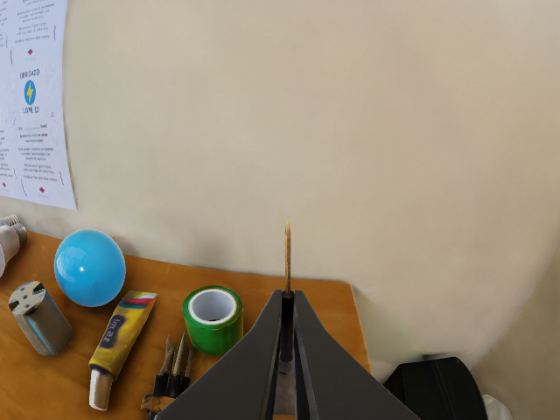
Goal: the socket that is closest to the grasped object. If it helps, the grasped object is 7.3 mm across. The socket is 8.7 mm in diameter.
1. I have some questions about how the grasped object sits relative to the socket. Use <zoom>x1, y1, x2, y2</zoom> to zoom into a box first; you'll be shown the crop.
<zoom>230, 290, 330, 390</zoom>
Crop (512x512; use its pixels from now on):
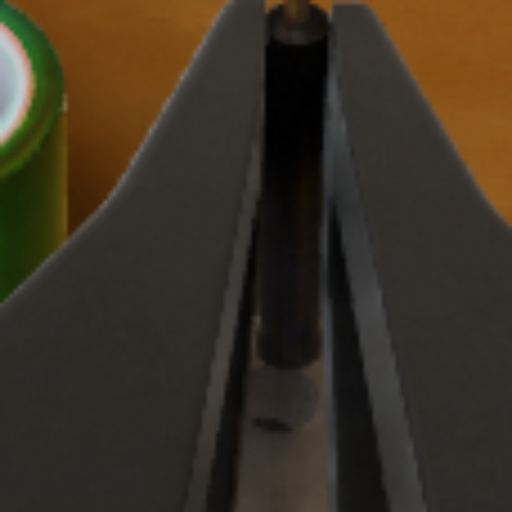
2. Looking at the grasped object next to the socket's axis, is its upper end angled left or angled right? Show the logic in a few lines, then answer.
Lower end at (288, 346)
30 mm back along its center line: (292, 155)
If it were straight, that would be at (323, 176)
The difference has a component of 34.5 px left
At about 11.45 px/mm, that's 34.5 / 11.45 = 3.0 mm
Its upper end leans asin(3.0 / 30) = 6° that way, so its lower end points right
Answer: Left
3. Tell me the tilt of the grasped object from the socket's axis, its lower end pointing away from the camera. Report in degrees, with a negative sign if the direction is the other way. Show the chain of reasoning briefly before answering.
Lower end at (288, 346)
30 mm back along its center line: (292, 155)
If it were straight, that would be at (323, 176)
The difference has a component of 16.9 px away from the camera
At about 8.58 px/mm, that's 16.9 / 8.58 = 2.0 mm
Its upper end leans asin(2.0 / 30) = 4° that way, so its lower end points toward the camera
Answer: -4
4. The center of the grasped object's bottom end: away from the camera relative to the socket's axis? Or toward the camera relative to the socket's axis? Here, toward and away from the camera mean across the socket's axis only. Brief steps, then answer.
Lower end at (288, 346), socket at (277, 397)
Gap along the axis ≈ 7.0 mm
Pushed straight in, it lands at (282, 377)
Its miss has a component of 20.2 px away from the camera
Scale that way ≈ 7.75 px/mm
Offset = 20.2 / 7.75 = 2.6 mm
Answer: Away
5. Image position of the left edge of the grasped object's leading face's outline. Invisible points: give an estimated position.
(253, 341)
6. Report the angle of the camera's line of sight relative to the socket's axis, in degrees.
29°
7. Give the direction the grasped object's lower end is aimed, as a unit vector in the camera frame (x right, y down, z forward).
[0.00, 0.93, 0.37]
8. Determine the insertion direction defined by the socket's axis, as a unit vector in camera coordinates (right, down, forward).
[-0.08, 0.89, 0.45]
